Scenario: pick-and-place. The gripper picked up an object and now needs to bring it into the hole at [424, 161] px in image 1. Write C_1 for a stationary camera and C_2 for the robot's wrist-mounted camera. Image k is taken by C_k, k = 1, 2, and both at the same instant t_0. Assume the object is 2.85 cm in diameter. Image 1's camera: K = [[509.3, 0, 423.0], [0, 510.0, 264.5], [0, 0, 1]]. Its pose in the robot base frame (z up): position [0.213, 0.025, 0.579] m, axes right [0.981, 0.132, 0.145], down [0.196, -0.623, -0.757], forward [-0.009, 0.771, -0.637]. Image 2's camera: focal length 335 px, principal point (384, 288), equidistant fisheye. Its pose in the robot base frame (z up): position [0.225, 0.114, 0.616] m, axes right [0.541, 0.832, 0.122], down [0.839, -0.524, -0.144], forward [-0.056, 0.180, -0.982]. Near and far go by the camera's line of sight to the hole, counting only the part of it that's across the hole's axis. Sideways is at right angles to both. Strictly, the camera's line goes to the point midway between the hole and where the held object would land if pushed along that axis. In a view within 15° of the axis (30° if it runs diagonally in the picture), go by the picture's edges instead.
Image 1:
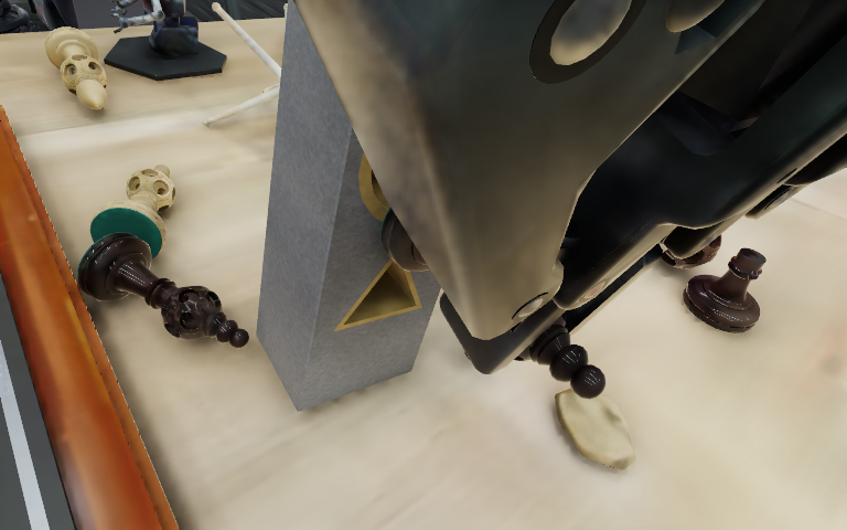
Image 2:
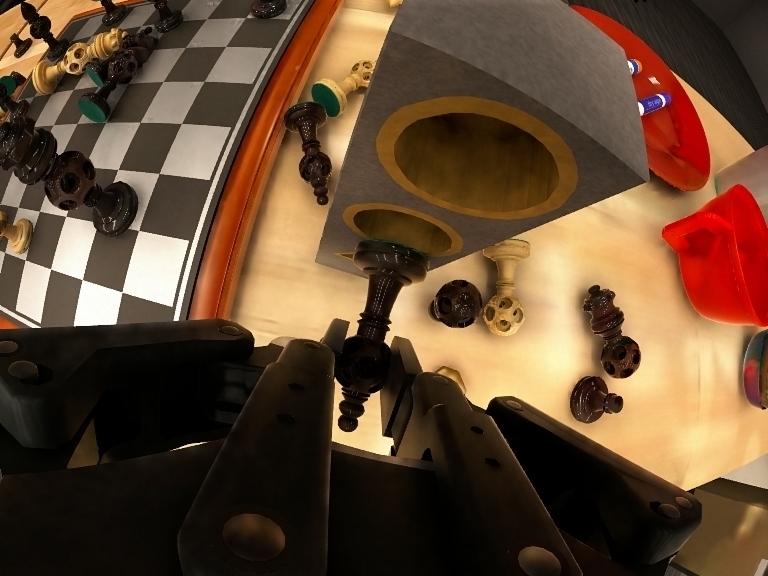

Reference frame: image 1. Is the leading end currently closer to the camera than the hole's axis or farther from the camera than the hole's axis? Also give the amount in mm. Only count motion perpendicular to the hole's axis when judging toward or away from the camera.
12 mm farther

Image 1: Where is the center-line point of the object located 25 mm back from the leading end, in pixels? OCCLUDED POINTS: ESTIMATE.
(474, 271)

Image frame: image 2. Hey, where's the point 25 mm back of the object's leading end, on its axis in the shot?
(376, 317)

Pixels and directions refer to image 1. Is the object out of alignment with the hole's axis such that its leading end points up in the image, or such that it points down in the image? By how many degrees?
0.8° up

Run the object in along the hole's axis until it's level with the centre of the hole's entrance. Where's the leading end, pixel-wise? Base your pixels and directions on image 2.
(395, 247)

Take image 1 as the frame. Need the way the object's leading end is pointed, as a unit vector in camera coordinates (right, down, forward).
[-0.55, -0.61, 0.58]

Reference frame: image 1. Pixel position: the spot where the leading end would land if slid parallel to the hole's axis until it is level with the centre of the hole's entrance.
(417, 214)

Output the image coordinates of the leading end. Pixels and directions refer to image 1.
(421, 217)

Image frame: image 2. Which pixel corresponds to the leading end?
(394, 252)

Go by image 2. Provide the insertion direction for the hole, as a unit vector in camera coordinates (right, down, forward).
[0.26, -0.95, 0.17]

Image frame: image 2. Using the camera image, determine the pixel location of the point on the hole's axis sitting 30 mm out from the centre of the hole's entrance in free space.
(377, 323)

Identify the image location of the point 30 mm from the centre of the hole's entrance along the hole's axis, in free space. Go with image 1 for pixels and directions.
(496, 223)

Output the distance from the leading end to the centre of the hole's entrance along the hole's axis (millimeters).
2

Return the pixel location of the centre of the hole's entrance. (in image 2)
(402, 233)
